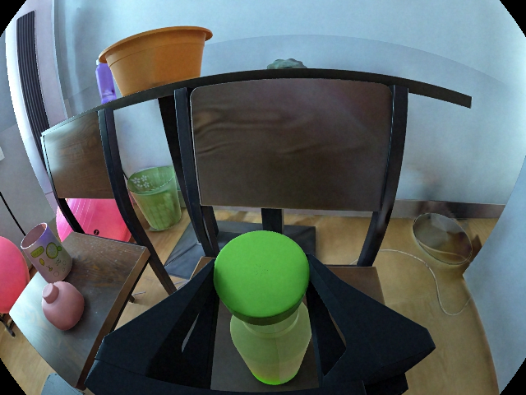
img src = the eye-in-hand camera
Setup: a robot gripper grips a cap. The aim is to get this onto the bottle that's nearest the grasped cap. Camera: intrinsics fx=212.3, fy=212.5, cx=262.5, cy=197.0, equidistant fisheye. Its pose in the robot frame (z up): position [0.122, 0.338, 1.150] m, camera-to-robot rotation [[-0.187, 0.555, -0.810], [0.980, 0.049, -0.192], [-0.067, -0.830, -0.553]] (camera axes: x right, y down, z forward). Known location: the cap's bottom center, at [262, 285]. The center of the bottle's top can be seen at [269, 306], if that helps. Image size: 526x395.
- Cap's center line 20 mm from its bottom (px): [261, 270]
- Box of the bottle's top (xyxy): [239, 282, 299, 333]
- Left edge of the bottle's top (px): [239, 309]
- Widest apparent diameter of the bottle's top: 60 px
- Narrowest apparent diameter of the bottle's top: 51 px
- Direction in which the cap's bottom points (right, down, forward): [0.04, 0.70, 0.71]
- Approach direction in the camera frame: [0.07, 0.83, 0.55]
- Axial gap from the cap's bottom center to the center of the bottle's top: 31.9 mm
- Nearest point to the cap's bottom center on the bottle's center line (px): [266, 282]
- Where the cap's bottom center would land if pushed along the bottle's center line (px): [265, 309]
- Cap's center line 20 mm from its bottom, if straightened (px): [259, 264]

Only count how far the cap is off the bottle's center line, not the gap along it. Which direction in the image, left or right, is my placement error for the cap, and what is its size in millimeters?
Left, 2.5 mm

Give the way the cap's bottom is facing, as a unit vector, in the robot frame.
[-0.19, -0.06, -0.98]

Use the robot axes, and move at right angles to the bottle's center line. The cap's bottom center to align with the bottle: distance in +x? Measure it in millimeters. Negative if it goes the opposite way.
-2.6

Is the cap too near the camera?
Yes

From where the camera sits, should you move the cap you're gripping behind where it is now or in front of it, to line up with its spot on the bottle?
Behind

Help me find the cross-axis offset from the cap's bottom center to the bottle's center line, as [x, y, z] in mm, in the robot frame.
[-2.6, 1.8, 0.0]

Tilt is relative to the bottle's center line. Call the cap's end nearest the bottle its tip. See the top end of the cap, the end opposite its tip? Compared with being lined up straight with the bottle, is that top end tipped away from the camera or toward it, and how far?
Toward the camera, 11.8 degrees.
